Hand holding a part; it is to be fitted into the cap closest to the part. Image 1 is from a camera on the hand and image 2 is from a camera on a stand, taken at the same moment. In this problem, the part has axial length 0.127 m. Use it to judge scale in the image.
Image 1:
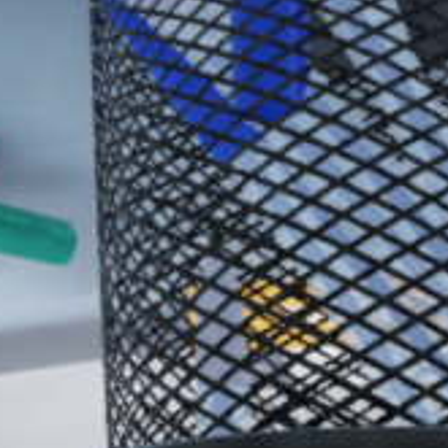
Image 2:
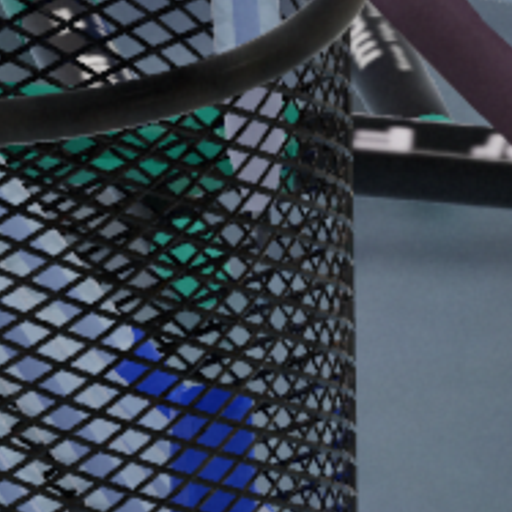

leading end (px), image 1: [215, 216]
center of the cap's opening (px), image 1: [266, 113]
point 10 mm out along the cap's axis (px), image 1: [269, 176]
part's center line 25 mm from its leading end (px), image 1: [222, 390]
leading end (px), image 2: [264, 254]
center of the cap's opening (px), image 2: [211, 399]
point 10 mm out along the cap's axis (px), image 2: [208, 321]
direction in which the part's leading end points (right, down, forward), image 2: [0.09, 0.90, 0.43]
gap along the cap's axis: 16.3 mm
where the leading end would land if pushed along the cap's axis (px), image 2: [267, 383]
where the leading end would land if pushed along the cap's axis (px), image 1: [212, 112]
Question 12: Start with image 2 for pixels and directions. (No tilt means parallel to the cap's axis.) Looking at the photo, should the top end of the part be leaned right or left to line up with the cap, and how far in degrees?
Right, 2°
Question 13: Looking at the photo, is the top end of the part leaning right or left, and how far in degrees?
Left, 2°
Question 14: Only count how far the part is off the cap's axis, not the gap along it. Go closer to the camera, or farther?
Closer.
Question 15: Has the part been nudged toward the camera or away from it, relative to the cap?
Away from it
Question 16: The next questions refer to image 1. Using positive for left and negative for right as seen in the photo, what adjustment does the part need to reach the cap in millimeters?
-7.6 mm
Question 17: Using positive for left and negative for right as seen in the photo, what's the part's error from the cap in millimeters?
+7.6 mm
